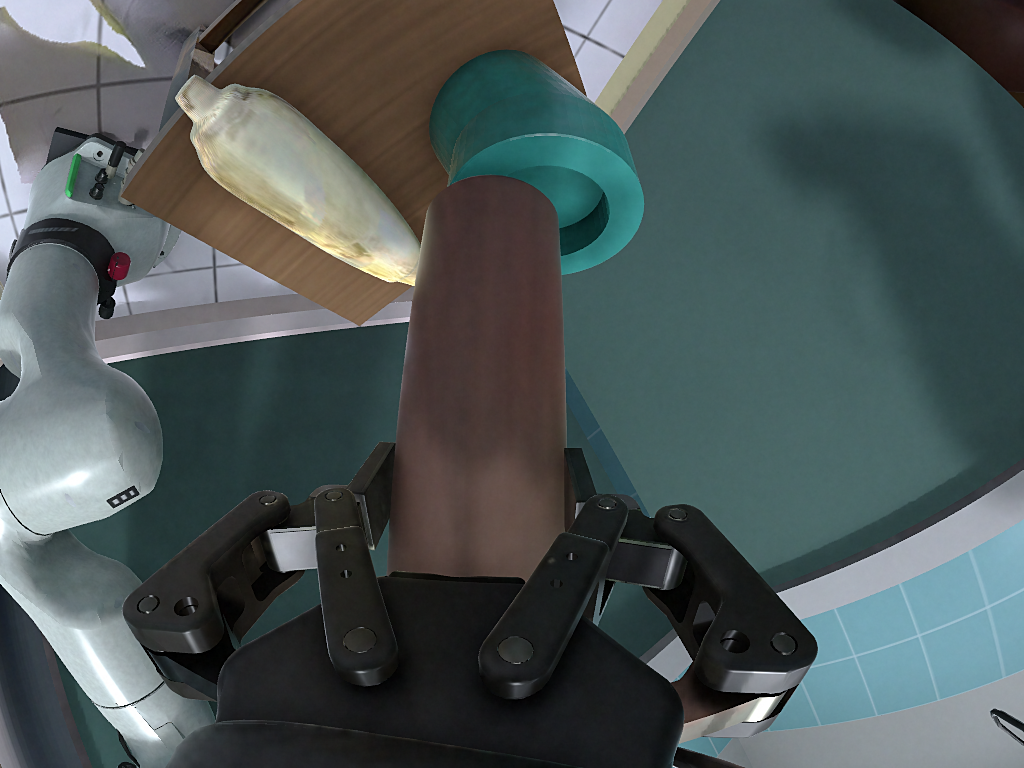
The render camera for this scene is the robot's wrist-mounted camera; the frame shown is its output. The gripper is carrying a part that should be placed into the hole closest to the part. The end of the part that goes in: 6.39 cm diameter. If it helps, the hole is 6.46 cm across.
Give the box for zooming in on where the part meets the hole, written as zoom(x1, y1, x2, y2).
zoom(190, 20, 790, 620)
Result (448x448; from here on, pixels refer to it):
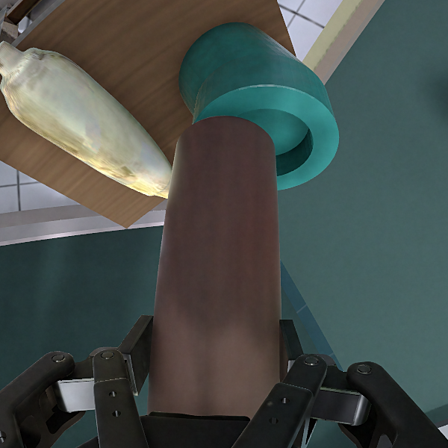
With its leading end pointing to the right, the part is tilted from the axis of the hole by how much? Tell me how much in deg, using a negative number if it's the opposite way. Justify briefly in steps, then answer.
Leading end at (225, 149)
50 mm back along its center line: (222, 213)
If it were straight, that would be at (223, 211)
The difference has a component of 1.6 px to the left
At about 1.76 px/mm, that's 1.6 / 1.76 = 0.9 mm
Its tail end leans asin(0.9 / 50) = 1° that way, so its leading end points to the right
So: 1
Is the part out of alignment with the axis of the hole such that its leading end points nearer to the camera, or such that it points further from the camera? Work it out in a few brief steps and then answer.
Leading end at (225, 149)
50 mm back along its center line: (222, 213)
If it were straight, that would be at (223, 211)
The difference has a component of 2.9 px further from the camera
At about 1.01 px/mm, that's 2.9 / 1.01 = 2.9 mm
Its tail end leans asin(2.9 / 50) = 3° that way, so its leading end points nearer to the camera
So: nearer
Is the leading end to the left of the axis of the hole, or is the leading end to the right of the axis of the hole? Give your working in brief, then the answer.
Leading end at (225, 149), hole at (265, 146)
Gap along the axis ≈ 4.9 mm
Pushed straight in, it lands at (226, 144)
Its miss has a component of 39.1 px to the left
Scale that way ≈ 1.51 px/mm
Offset = 39.1 / 1.51 = 25.9 mm
So: left
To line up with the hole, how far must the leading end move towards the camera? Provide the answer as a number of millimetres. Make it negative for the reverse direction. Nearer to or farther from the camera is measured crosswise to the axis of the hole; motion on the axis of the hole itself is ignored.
-2.6
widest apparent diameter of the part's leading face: 95 px
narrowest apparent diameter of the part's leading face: 63 px
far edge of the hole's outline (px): (263, 177)
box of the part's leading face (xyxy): [178, 114, 273, 177]
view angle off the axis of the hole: 44 deg
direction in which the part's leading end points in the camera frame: [0.02, -0.93, 0.36]
